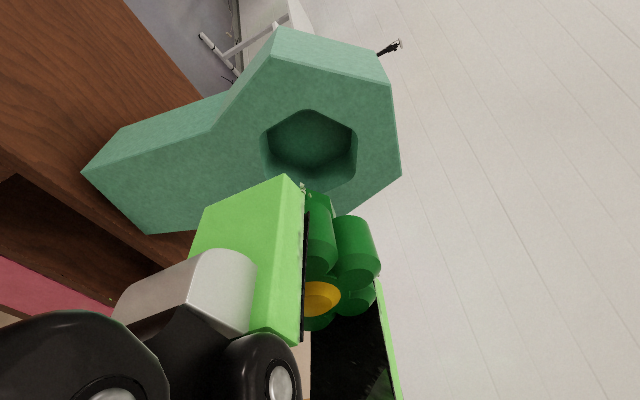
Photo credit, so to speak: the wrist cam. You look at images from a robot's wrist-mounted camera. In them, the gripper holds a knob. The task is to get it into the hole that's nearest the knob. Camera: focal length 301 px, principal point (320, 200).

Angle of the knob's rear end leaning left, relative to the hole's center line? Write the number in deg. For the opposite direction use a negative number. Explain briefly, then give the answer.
Leading end at (303, 213)
30 mm back along its center line: (310, 292)
If it were straight, that would be at (301, 295)
The difference has a component of 8.9 px right
At about 3.87 px/mm, that's 8.9 / 3.87 = 2.3 mm
Its rear end leans asin(2.3 / 30) = 4° that way, so its leading end points left
Final answer: -4
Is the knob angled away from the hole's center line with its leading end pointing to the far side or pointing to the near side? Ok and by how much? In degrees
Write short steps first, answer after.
Leading end at (303, 213)
30 mm back along its center line: (310, 292)
If it were straight, that would be at (301, 295)
The difference has a component of 2.7 px to the near side
At about 2.02 px/mm, that's 2.7 / 2.02 = 1.3 mm
Its rear end leans asin(1.3 / 30) = 2° that way, so its leading end points to the far side
Final answer: far side, 2 deg
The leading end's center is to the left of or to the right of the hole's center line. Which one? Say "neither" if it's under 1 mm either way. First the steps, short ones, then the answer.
Leading end at (303, 213), hole at (309, 158)
Gap along the axis ≈ 30.9 mm
Pushed straight in, it lands at (304, 159)
Its miss has a component of 4.5 px left
Scale that way ≈ 2.45 px/mm
Offset = 4.5 / 2.45 = 1.8 mm
Final answer: left
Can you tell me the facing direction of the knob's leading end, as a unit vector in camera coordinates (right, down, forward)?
[-0.10, -0.64, 0.76]
